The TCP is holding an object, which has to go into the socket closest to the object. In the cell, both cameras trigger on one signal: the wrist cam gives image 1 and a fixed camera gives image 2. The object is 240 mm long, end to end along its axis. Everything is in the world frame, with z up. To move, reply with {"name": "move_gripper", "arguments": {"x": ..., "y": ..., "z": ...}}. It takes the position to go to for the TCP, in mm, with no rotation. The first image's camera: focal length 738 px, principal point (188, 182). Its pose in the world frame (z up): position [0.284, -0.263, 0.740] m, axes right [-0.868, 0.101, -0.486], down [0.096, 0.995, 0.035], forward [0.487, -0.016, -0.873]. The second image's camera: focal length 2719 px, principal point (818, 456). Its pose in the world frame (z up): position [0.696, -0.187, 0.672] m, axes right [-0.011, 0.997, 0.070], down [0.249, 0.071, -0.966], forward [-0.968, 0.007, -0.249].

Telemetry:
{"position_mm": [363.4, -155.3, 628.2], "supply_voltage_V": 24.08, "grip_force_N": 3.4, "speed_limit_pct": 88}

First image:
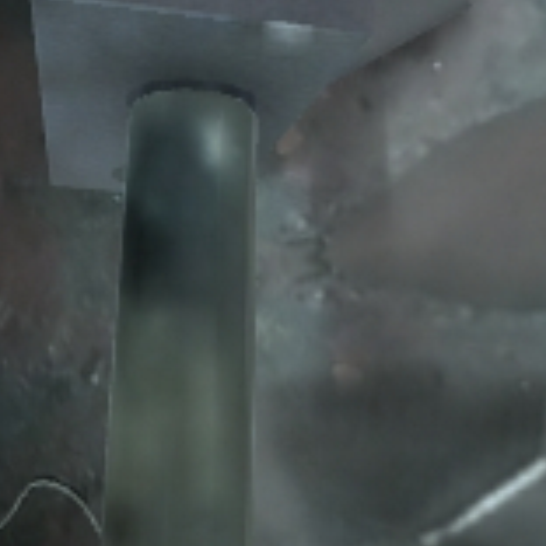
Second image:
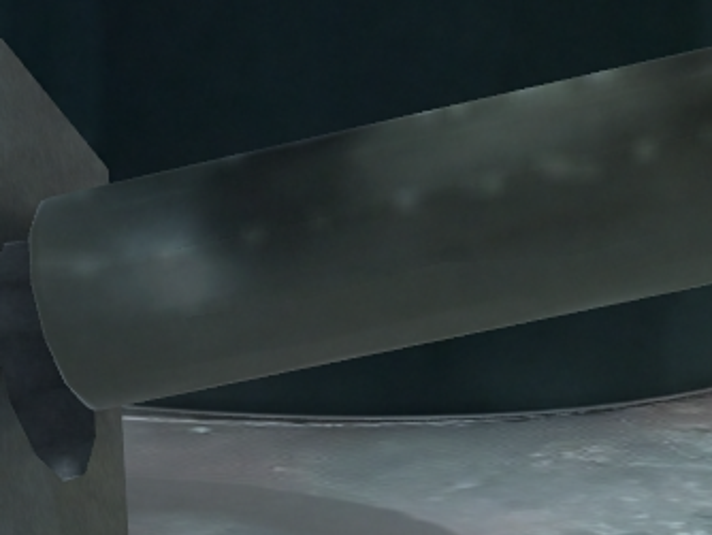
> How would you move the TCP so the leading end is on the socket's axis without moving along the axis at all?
{"name": "move_gripper", "arguments": {"x": 366.7, "y": -153.8, "z": 622.9}}
